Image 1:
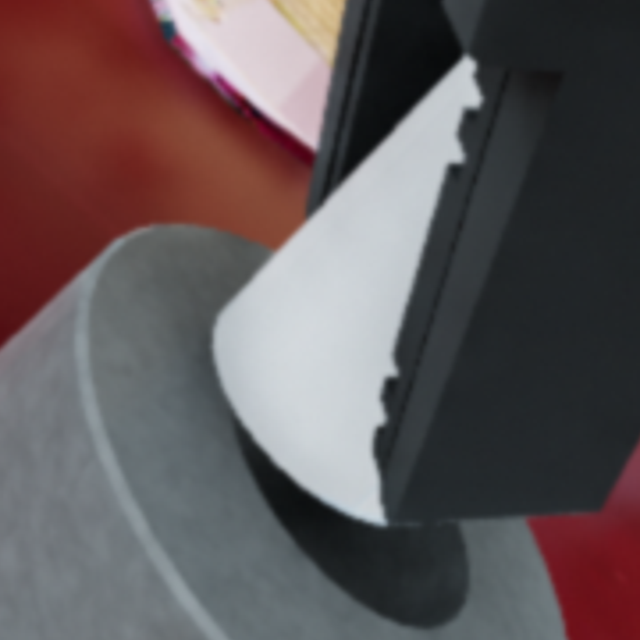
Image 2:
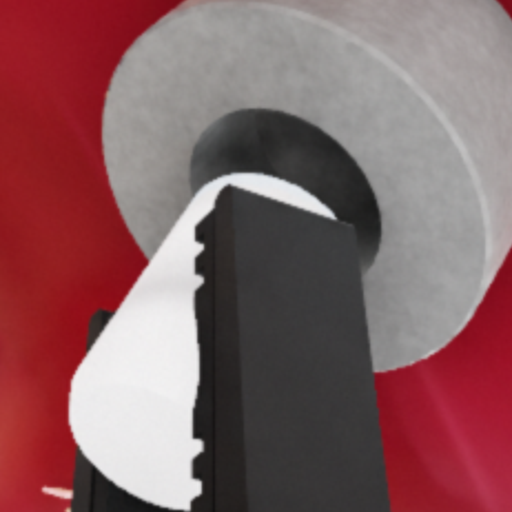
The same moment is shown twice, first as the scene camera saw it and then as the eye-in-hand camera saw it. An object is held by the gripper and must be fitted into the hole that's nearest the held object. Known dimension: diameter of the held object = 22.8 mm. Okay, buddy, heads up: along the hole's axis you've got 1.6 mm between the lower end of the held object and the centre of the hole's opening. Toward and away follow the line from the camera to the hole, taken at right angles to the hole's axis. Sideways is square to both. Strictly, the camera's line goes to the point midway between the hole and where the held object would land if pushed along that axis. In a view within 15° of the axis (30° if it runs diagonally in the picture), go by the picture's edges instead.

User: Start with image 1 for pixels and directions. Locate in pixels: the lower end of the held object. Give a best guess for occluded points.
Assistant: [332, 404]
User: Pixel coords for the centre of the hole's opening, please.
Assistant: [355, 478]
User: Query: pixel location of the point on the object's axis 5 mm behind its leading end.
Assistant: [371, 364]
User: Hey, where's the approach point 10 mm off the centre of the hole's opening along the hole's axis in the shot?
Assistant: [449, 403]
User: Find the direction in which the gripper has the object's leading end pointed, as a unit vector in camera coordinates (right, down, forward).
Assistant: [-0.66, 0.66, 0.34]
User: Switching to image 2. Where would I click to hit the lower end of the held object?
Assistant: [270, 249]
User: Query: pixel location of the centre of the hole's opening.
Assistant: [282, 205]
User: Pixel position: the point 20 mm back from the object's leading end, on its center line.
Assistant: [201, 364]
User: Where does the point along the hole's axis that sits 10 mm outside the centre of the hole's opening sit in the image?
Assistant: [242, 252]
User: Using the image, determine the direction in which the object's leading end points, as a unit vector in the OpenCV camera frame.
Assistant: [0.35, -0.60, 0.72]
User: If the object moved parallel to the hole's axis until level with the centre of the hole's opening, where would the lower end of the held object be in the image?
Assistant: [276, 242]
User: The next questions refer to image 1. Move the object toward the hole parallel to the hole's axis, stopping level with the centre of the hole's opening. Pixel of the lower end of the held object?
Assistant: [317, 416]
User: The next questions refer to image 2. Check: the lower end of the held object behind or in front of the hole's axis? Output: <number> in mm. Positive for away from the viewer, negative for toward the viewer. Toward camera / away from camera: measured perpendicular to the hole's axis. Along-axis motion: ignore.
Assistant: +5
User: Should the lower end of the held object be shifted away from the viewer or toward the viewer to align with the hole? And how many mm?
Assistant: Toward, 5 mm
